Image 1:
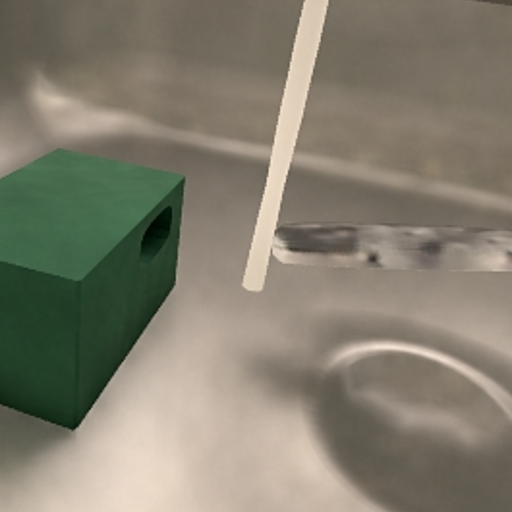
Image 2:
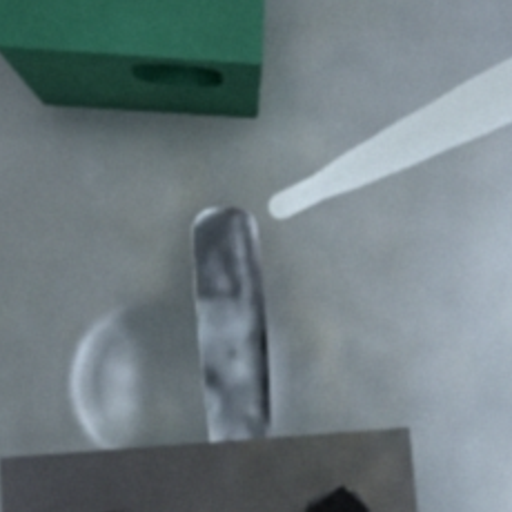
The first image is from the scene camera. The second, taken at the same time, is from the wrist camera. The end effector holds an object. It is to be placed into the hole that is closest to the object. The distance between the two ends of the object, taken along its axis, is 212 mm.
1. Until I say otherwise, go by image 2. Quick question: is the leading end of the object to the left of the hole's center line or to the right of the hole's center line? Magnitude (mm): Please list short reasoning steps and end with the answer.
Leading end at (223, 210), hole at (177, 75)
Gap along the axis ≈ 29.5 mm
Pushed straight in, it lands at (226, 79)
Its miss has a component of 48.4 px to the right
Scale that way ≈ 4.34 px/mm
Offset = 48.4 / 4.34 = 11.2 mm
So: Right, 11.2 mm
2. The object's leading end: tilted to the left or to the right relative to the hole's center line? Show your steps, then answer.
Leading end at (223, 210)
50 mm back along its center line: (238, 417)
If it were straight, that would be at (219, 416)
The difference has a component of 17.8 px to the right
At about 4.04 px/mm, that's 17.8 / 4.04 = 4.4 mm
Its back end leans asin(4.4 / 50) = 5° that way, so its leading end points to the left
So: Left
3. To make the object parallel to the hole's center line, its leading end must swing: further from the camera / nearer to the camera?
Nearer
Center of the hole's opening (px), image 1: (156, 235)
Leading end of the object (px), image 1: (273, 241)
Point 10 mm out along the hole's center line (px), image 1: (192, 244)
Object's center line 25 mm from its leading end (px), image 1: (367, 244)
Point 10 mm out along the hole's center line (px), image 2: (177, 121)
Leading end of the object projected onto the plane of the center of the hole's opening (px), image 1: (172, 218)
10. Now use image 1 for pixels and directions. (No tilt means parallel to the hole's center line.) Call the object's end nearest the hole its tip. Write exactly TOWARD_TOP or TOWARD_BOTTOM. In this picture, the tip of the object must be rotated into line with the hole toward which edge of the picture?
TOWARD_TOP
